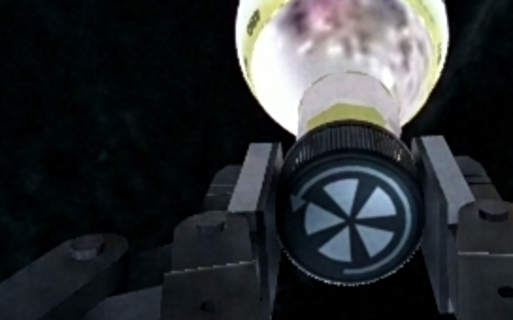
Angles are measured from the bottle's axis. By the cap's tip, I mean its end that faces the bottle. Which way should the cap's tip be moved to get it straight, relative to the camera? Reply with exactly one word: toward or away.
toward

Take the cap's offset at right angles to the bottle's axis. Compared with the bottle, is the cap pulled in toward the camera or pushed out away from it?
Pushed out
